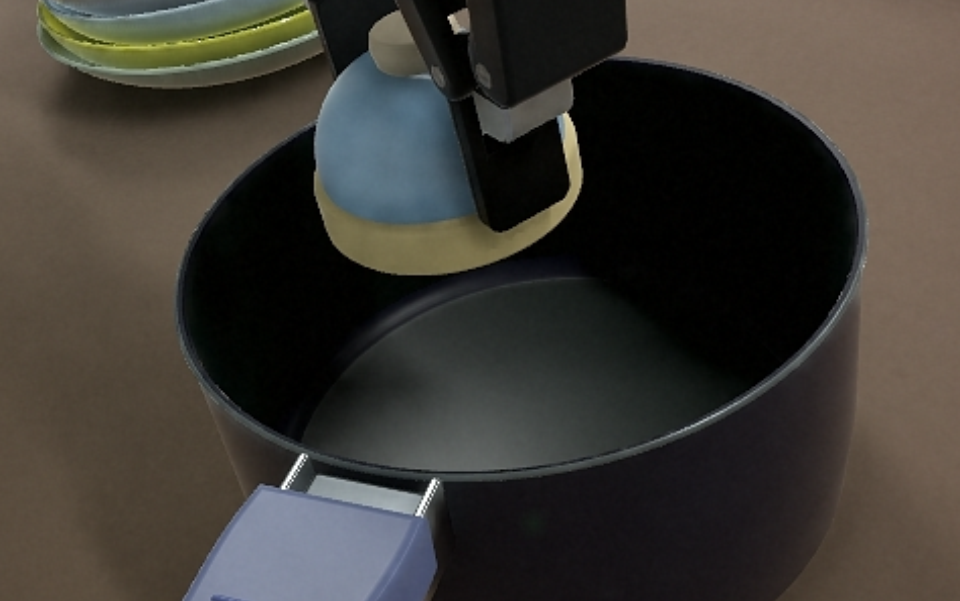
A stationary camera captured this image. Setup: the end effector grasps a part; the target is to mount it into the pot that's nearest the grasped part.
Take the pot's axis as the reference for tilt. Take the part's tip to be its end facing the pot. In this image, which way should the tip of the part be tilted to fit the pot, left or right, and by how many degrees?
Left, 2 degrees
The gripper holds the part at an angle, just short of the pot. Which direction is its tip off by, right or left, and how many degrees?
Right, 2 degrees
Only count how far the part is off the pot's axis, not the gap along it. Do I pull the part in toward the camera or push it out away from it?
Pull it in toward the camera, 4.2 mm.
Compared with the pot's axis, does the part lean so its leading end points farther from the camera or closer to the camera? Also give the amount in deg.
1 degree farther
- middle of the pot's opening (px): (507, 220)
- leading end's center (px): (452, 193)
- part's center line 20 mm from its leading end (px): (435, 125)
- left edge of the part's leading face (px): (325, 220)
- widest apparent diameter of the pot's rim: 678 px
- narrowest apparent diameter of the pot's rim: 398 px
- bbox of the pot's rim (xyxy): [183, 60, 854, 471]
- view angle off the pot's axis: 55 degrees
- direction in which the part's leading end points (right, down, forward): [0.20, 0.80, 0.57]
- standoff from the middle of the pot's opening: 8.3 mm
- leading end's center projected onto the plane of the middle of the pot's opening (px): (457, 220)
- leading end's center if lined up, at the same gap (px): (503, 193)
